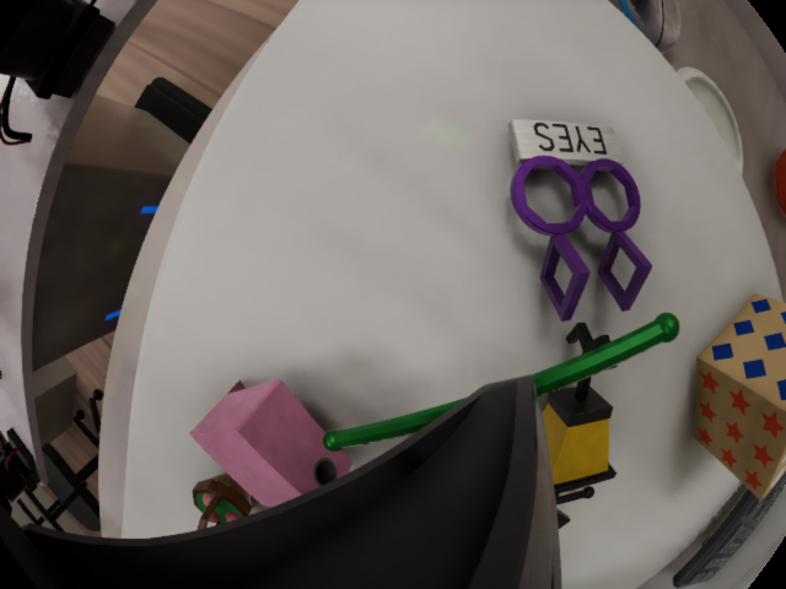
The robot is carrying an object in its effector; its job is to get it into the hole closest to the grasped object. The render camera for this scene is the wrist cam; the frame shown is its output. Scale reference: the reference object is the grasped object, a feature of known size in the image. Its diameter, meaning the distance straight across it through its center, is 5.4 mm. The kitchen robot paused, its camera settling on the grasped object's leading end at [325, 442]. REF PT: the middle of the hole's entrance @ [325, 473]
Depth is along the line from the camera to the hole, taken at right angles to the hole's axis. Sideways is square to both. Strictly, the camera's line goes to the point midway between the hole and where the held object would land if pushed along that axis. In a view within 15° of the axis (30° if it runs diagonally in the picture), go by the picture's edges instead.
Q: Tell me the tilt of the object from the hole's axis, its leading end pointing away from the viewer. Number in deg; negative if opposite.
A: -4
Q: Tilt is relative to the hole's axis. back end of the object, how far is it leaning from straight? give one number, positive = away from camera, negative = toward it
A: +4°
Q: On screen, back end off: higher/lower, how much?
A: Higher, 4°
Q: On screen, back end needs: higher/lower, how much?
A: Lower, 4°
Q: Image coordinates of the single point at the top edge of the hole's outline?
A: [324, 460]
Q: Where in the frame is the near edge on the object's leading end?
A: [318, 442]
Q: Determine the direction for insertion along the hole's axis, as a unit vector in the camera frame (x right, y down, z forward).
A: [-0.82, 0.35, 0.46]
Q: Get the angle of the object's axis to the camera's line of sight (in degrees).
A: 48
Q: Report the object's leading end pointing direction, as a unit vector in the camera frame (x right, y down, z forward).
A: [-0.85, 0.39, 0.37]
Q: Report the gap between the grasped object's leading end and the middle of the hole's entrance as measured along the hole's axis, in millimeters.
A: 3.0
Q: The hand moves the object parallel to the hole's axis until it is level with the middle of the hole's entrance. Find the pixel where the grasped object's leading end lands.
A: [317, 442]
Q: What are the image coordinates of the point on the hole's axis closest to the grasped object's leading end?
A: [334, 473]
